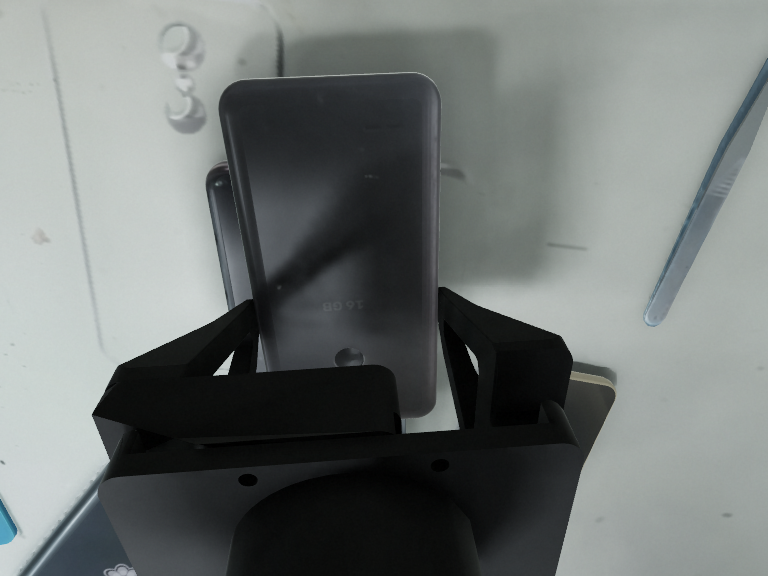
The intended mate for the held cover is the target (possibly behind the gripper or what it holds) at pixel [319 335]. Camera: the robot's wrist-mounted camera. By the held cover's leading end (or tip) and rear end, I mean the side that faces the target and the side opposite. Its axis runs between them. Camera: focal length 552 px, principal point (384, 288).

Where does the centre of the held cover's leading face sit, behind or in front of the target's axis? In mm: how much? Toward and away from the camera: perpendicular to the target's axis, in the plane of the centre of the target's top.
29.9 mm in front

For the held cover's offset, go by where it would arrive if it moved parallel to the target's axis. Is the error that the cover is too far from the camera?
No

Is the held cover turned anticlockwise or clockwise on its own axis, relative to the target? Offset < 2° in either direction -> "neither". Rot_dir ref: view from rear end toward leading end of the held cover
neither

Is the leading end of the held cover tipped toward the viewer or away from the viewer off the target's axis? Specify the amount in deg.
3.5° toward

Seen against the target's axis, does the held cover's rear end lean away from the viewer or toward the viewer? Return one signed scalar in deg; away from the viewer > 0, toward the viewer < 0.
+3.5

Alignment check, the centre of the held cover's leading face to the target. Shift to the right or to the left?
left

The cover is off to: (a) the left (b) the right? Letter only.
b

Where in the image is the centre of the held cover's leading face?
(344, 276)

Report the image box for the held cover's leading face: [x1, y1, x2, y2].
[213, 69, 441, 424]

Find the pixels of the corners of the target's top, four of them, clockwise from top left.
(201, 167), (399, 156), (406, 459), (258, 472)

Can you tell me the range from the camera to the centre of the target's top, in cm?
23.0 cm

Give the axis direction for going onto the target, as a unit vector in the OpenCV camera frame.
[-0.09, -0.45, 0.89]

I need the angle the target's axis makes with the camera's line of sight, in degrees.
31.4

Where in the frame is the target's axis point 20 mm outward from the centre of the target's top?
(318, 363)

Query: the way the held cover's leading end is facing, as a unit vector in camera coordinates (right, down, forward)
[-0.07, -0.50, 0.86]

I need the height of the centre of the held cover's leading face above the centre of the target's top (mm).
6.4

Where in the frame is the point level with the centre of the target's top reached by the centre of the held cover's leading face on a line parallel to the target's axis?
(344, 269)

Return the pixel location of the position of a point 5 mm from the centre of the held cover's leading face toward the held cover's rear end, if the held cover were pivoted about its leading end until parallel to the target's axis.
(345, 282)
